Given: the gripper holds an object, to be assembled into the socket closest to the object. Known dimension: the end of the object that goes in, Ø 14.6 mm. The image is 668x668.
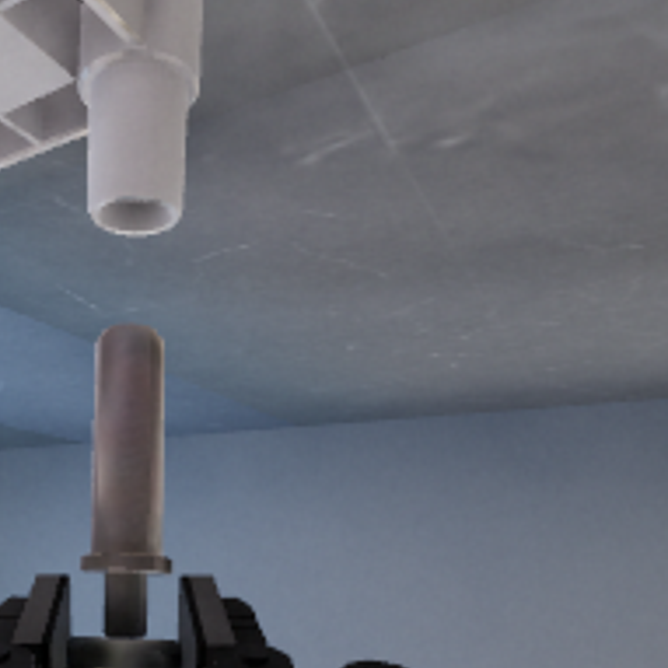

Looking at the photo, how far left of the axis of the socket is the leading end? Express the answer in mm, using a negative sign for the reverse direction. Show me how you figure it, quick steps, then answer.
Leading end at (130, 333), socket at (134, 216)
Gap along the axis ≈ 25.7 mm
Pushed straight in, it lands at (134, 210)
Its miss has a component of 1.1 px left
Scale that way ≈ 4.71 px/mm
Offset = 1.1 / 4.71 = 0.2 mm
Final answer: 0.2

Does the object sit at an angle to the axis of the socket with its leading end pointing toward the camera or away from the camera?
away

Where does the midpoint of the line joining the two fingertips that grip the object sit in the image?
(124, 629)

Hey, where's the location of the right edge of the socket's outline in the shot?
(170, 217)

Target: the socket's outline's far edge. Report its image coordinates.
(134, 231)

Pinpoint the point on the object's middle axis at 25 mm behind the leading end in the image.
(126, 450)

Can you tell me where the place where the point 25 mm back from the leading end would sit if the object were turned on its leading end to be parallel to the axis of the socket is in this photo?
(127, 452)
